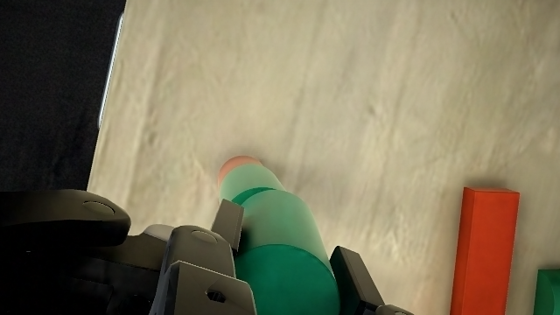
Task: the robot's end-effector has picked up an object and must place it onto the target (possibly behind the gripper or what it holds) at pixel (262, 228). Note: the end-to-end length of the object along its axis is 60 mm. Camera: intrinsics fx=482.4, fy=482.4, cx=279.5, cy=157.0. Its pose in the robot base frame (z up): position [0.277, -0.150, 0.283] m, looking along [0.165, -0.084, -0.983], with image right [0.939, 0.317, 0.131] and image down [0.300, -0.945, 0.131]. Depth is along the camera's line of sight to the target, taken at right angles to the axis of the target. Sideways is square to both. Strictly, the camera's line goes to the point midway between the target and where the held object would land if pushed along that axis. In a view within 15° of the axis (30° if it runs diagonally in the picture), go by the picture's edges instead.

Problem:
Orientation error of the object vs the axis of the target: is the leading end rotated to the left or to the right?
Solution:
right
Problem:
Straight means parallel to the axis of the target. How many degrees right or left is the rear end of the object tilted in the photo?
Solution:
6° left.
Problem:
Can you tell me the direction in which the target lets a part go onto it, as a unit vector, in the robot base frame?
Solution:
[0.00, 0.00, -1.00]
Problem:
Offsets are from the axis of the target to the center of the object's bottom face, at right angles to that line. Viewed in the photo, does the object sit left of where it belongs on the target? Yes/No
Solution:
No
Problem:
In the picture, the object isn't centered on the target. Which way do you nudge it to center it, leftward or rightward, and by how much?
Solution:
Leftward, 3.7 mm
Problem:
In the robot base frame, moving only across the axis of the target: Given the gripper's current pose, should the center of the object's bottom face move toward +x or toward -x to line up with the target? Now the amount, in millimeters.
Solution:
3.9 mm -x
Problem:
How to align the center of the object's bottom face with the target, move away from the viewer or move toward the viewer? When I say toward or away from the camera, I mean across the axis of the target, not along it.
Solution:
toward
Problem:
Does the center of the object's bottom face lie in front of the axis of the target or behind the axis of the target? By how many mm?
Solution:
1.7 mm behind
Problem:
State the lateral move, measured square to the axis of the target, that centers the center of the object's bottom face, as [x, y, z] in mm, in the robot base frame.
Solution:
[-3.9, -1.0, 0.0]
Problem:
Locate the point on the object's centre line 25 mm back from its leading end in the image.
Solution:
(274, 255)
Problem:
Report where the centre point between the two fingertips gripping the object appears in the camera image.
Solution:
(276, 259)
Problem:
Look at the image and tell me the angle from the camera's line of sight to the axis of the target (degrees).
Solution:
17
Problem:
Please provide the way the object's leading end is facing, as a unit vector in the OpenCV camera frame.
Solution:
[-0.02, -0.14, 0.99]
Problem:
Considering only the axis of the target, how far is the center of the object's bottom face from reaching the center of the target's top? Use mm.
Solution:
1.8 mm
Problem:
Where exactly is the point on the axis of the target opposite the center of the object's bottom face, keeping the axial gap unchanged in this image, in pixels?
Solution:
(262, 230)
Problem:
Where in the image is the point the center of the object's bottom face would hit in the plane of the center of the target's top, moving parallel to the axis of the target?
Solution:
(273, 229)
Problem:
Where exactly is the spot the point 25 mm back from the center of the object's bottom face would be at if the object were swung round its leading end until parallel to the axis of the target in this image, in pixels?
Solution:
(284, 254)
